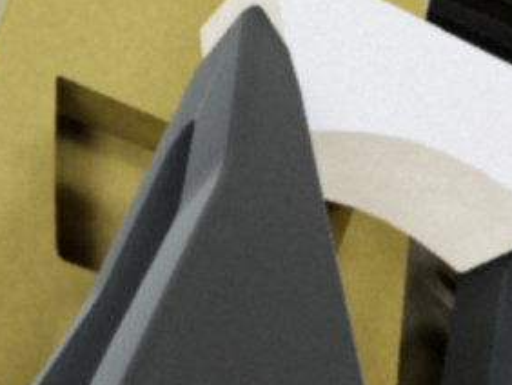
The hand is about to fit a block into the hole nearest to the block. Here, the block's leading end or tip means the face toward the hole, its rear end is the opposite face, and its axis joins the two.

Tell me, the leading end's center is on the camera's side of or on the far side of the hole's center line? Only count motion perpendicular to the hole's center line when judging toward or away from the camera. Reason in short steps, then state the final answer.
Leading end at (356, 163), hole at (203, 219)
Gap along the axis ≈ 24.6 mm
Pushed straight in, it lands at (255, 213)
Its miss has a component of 49.7 px away from the camera
Scale that way ≈ 5.65 px/mm
Offset = 49.7 / 5.65 = 8.8 mm
So: Far side
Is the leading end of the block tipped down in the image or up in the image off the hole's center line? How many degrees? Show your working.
Leading end at (356, 163)
10 mm back along its center line: (403, 131)
If it were straight, that would be at (407, 138)
The difference has a component of 7.4 px up in the image
At about 8.34 px/mm, that's 7.4 / 8.34 = 0.9 mm
Its rear end leans asin(0.9 / 10) = 5° that way, so its leading end points down in the image
So: Down, 5 deg
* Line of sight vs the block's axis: 43 deg
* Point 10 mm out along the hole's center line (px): (238, 201)
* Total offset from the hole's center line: 9.2 mm
